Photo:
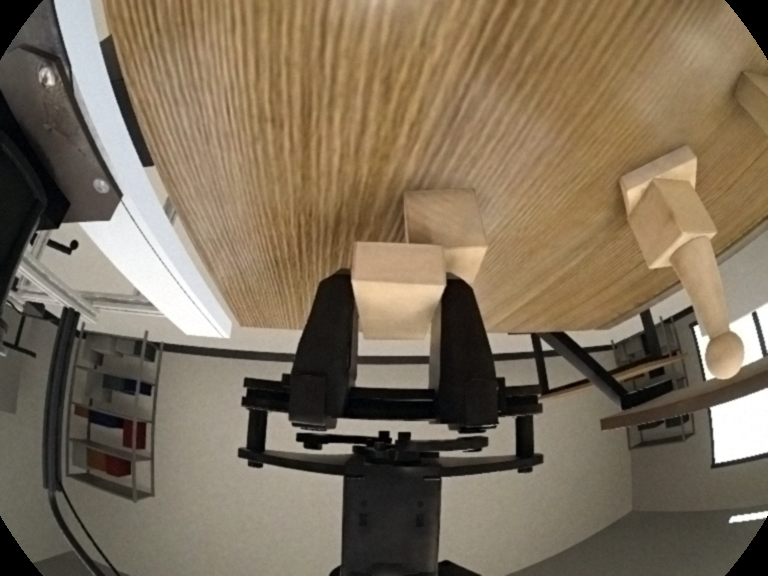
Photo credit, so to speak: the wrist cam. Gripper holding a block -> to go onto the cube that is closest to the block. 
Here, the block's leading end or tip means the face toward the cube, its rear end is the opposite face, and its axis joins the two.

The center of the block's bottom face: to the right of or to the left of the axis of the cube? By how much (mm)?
Left, 20 mm
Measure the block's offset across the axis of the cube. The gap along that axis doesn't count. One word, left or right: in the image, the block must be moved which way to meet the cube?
right
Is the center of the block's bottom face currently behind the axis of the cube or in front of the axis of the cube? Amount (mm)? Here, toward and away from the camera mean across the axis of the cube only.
Behind, 1 mm
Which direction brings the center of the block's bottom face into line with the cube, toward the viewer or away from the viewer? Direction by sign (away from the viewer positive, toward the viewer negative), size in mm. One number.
-1
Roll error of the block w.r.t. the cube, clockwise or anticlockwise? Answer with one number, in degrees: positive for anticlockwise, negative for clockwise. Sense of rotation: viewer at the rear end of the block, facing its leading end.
-5
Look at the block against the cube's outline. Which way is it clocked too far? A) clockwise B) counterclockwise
A
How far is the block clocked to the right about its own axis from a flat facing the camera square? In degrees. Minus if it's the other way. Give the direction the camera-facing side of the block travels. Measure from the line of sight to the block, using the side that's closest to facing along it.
2
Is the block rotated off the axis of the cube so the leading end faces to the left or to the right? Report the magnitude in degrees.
Right, 4°
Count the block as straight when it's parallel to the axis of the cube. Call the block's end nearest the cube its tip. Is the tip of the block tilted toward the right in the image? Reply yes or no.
yes
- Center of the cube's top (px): (446, 269)
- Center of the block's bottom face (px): (396, 284)
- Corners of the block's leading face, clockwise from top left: (353, 240), (445, 243), (422, 312), (364, 311)
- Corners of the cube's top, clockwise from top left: (409, 250), (489, 245), (474, 283), (409, 288)
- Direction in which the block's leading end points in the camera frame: [0.03, -0.90, 0.43]
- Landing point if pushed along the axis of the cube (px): (395, 275)
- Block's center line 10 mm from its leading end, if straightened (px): (397, 307)
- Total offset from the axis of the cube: 20 mm
